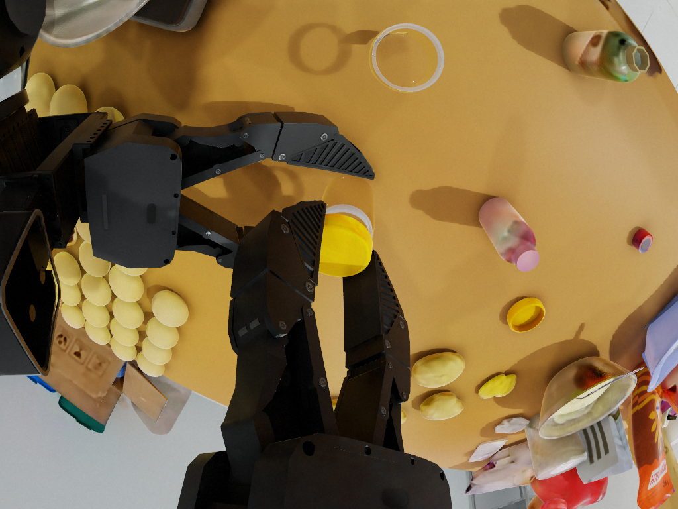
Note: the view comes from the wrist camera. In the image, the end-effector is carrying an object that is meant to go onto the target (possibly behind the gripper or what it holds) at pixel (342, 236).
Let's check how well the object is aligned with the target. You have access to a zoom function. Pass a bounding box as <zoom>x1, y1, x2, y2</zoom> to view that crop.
<zoom>260, 170, 390, 300</zoom>
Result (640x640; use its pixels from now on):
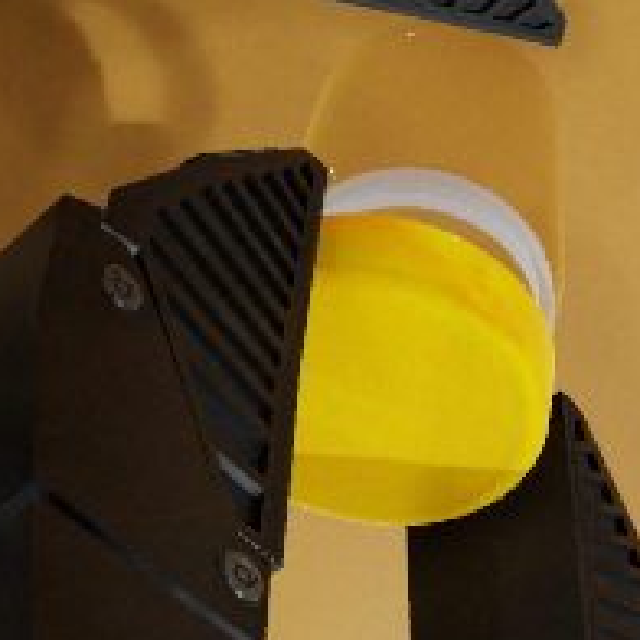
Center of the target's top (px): (407, 324)
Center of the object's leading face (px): (379, 344)
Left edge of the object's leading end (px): (206, 310)
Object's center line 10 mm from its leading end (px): (365, 402)
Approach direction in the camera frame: [0.09, -0.55, 0.83]
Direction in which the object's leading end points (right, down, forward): [0.16, -0.72, 0.68]
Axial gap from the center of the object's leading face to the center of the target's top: 9.1 mm
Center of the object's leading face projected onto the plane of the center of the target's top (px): (385, 309)
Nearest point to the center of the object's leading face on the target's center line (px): (401, 360)
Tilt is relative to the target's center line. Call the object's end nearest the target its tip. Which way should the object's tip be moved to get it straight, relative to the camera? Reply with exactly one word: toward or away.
away
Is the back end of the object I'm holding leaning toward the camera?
No.
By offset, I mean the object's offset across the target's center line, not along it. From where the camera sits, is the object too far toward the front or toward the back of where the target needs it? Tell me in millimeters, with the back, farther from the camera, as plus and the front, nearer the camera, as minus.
-1.7 mm
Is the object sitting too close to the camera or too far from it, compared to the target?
Too close
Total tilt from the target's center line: 14 degrees
